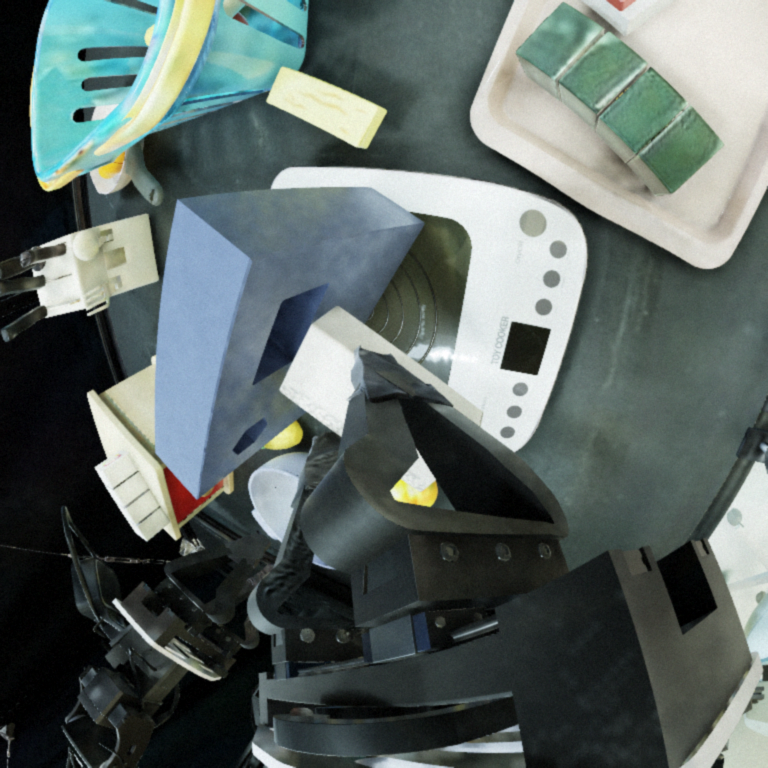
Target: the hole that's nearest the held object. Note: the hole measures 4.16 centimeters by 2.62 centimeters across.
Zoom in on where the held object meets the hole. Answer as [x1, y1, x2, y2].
[220, 210, 430, 420]
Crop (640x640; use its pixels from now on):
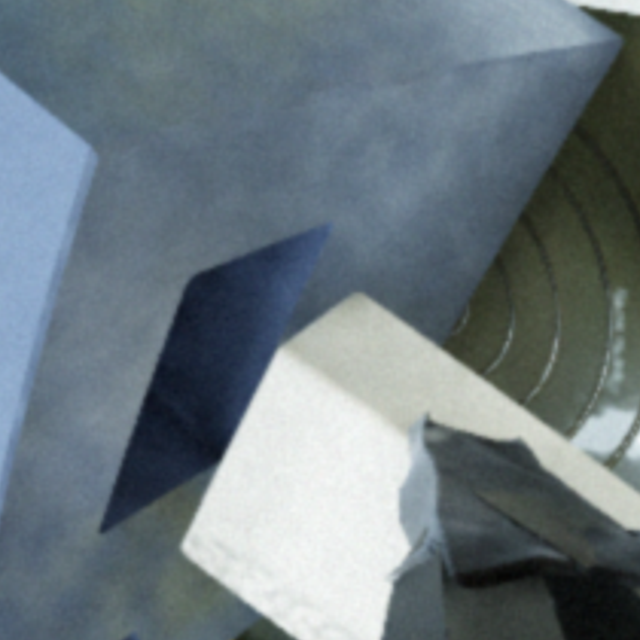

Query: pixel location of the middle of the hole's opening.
(210, 381)

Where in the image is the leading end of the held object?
(263, 421)

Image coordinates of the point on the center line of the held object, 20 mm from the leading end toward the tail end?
(388, 512)

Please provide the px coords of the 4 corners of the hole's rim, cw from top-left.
(189, 276), (336, 219), (227, 456), (96, 537)

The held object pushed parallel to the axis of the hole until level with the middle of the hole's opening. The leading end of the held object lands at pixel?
(235, 396)

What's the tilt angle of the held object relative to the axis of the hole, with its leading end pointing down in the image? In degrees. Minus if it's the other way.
4

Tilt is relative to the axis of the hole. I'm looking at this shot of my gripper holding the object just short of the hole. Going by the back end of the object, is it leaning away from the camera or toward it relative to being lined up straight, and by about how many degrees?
Away from the camera, 7°

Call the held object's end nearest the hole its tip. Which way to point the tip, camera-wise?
Away from the camera.

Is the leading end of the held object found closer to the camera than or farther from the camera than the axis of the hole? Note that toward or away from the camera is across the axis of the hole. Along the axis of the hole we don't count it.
Farther

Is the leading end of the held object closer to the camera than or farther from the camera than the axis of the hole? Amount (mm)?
Farther, 10 mm
